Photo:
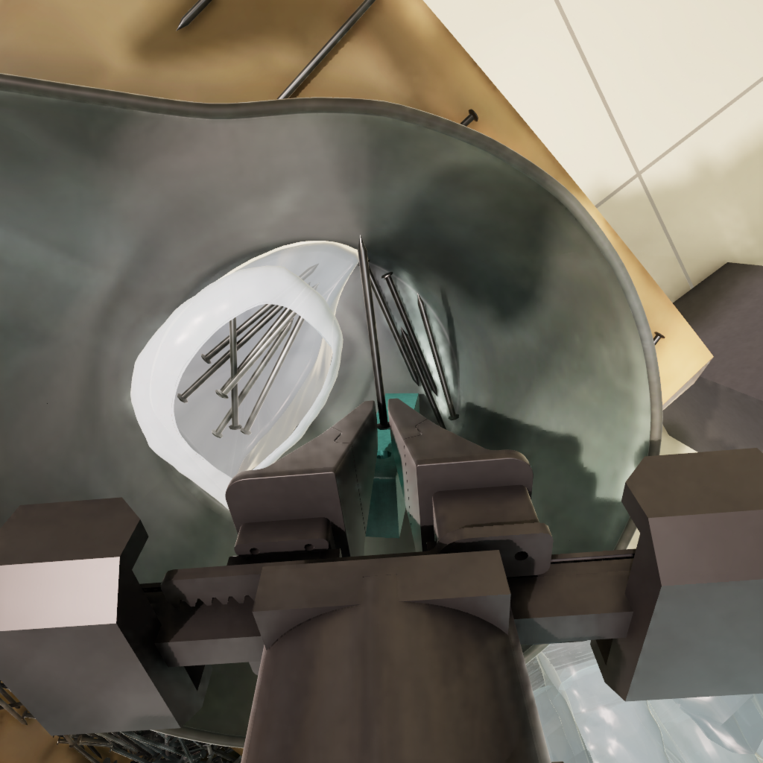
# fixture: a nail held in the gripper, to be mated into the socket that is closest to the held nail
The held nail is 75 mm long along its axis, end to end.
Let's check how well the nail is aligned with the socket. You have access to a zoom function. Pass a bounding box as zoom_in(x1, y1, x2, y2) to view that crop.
zoom_in(320, 360, 440, 480)
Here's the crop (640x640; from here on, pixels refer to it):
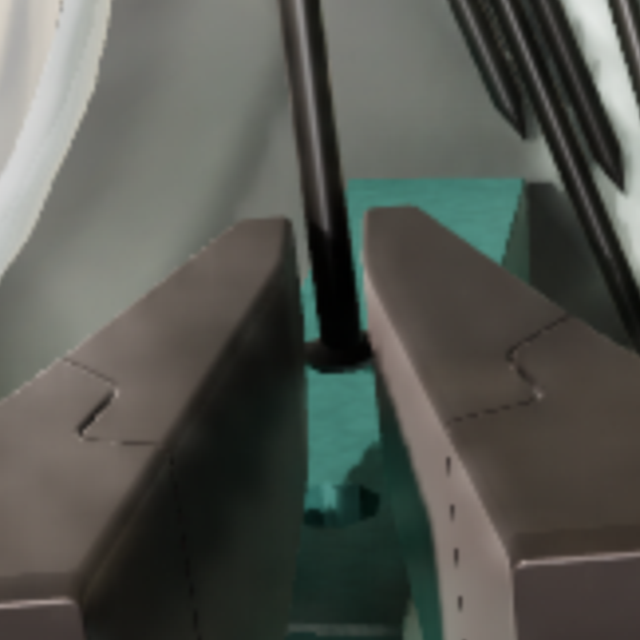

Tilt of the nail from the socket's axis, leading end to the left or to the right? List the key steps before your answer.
Leading end at [344, 359]
20 mm back along its center line: [313, 110]
If it were straight, that would be at [328, 108]
The difference has a component of 15.1 px to the left
At about 13.6 px/mm, that's 15.1 / 13.6 = 1.1 mm
Its tail end leans asin(1.1 / 20) = 3° that way, so its leading end points to the right
Answer: right

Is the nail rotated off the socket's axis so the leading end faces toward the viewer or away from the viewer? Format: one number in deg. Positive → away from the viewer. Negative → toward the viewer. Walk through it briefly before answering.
Leading end at [344, 359]
20 mm back along its center line: [313, 110]
If it were straight, that would be at [328, 108]
The difference has a component of 0.6 px toward the viewer
At about 4.36 px/mm, that's 0.6 / 4.36 = 0.1 mm
Its tail end leans asin(0.1 / 20) = 0° that way
Answer: 0

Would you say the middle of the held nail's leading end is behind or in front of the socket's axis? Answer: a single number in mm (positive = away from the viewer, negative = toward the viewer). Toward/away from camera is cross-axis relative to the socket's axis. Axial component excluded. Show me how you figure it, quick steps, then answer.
Leading end at [344, 359], socket at [332, 504]
Gap along the axis ≈ 12.9 mm
Pushed straight in, it lands at [354, 512]
Its miss has a component of 8.8 px toward the viewer
Scale that way ≈ 5.99 px/mm
Offset = 8.8 / 5.99 = 1.5 mm
Answer: -1.5

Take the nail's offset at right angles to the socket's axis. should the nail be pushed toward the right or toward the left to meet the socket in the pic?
toward the left

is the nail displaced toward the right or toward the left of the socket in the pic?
toward the right

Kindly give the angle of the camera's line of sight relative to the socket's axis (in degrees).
63°

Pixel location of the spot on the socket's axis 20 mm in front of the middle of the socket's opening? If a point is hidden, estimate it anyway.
[316, 266]
